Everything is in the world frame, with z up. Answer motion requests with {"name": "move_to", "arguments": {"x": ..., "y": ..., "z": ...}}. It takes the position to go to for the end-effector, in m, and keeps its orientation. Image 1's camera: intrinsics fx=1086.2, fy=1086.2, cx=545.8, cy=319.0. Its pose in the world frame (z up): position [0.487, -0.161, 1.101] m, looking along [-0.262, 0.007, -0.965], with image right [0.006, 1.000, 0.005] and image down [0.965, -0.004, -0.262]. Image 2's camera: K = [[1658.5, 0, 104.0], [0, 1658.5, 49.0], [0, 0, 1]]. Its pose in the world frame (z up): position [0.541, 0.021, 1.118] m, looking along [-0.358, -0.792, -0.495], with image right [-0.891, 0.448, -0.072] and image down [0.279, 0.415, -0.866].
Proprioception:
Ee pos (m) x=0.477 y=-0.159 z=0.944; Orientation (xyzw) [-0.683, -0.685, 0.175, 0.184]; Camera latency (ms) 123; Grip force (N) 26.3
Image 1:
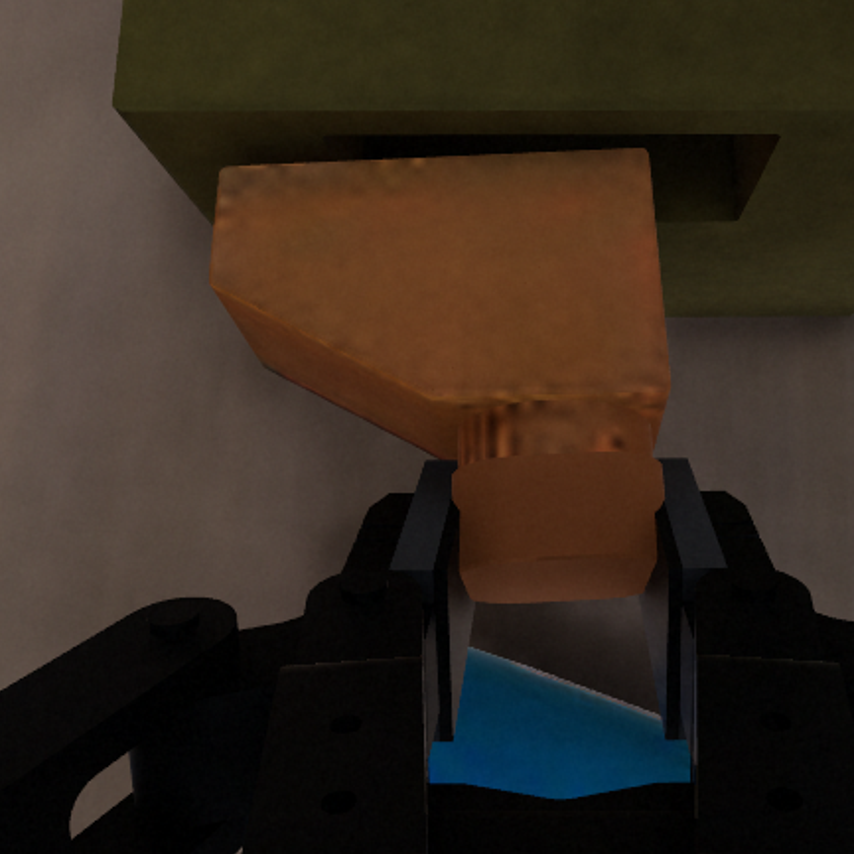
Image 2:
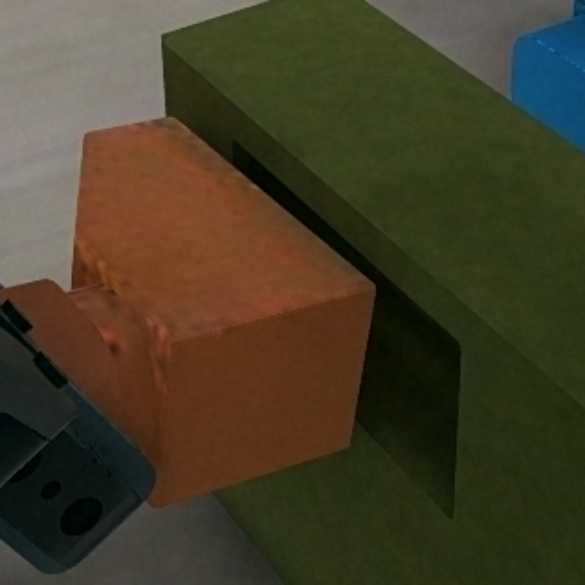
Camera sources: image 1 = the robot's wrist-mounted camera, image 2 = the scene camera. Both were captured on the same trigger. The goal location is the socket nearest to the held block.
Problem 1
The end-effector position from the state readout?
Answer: x=0.477 y=-0.159 z=0.944
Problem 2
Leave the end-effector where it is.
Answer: {"name": "move_to", "arguments": {"x": 0.477, "y": -0.159, "z": 0.944}}
